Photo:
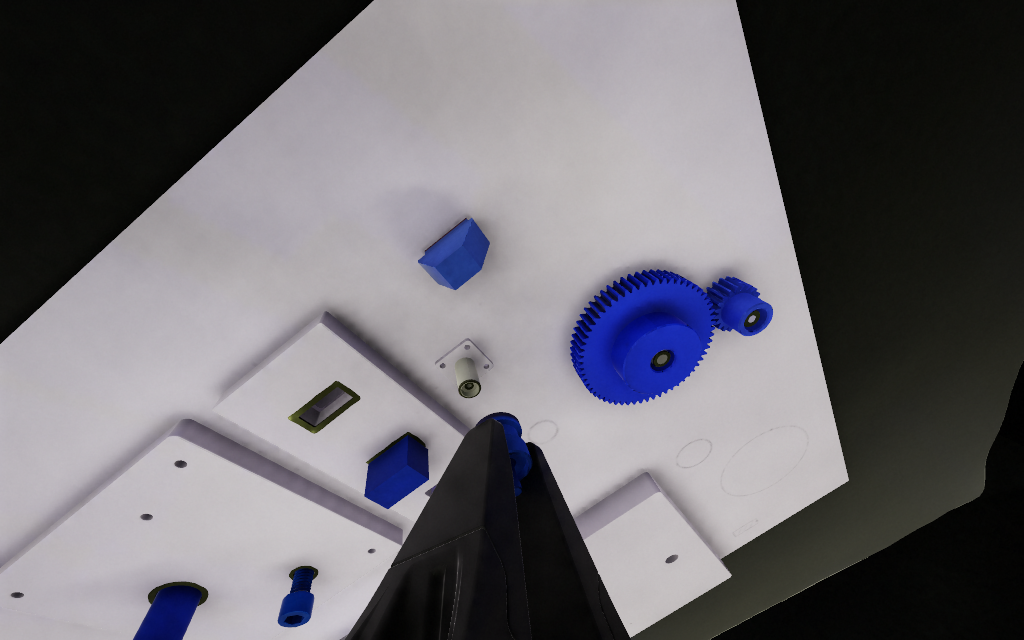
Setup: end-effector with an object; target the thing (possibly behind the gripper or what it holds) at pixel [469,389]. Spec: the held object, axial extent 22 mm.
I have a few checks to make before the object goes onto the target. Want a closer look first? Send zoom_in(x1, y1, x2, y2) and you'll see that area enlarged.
zoom_in(380, 370, 570, 560)
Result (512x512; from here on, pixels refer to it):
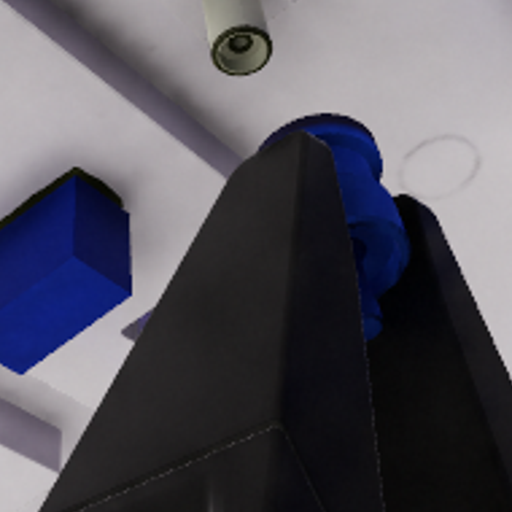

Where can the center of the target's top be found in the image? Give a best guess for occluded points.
[242, 53]

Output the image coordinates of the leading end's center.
[313, 160]

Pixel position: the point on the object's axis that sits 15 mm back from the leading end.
[346, 267]

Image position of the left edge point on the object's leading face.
[250, 179]

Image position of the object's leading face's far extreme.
[323, 204]

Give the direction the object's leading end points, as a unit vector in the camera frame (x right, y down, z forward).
[-0.25, -0.46, 0.85]

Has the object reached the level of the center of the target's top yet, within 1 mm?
no

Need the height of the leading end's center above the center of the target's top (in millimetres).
25.6

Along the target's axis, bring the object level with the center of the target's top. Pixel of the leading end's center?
[277, 23]

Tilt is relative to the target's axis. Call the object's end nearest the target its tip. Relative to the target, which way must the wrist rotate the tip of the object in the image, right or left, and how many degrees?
Right, 2 degrees

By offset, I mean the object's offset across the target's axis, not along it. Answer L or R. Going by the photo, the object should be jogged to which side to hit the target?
L

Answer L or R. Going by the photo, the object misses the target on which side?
R

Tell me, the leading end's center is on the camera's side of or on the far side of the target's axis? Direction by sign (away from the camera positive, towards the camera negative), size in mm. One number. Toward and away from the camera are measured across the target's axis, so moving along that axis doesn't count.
-3.5

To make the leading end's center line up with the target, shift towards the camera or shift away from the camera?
away
